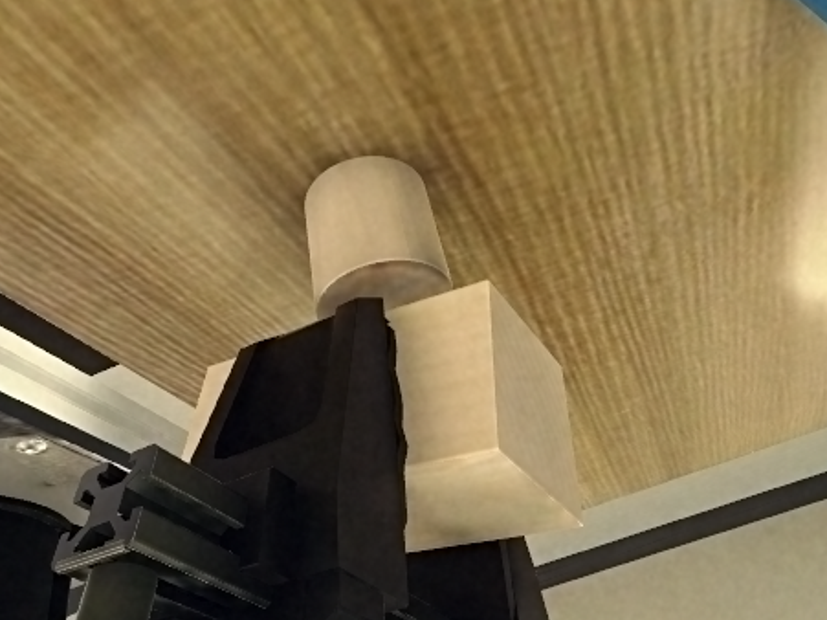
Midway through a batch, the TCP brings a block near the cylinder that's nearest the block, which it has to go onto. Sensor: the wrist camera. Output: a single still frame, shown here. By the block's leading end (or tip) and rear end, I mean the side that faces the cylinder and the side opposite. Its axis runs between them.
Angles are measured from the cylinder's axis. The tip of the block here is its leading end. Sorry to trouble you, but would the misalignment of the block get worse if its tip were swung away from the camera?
Yes
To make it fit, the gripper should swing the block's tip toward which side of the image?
Left
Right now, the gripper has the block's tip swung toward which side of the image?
Right
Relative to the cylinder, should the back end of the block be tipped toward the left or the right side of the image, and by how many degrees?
Toward the right side, 14 degrees
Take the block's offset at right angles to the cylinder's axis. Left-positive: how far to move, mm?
-3 mm
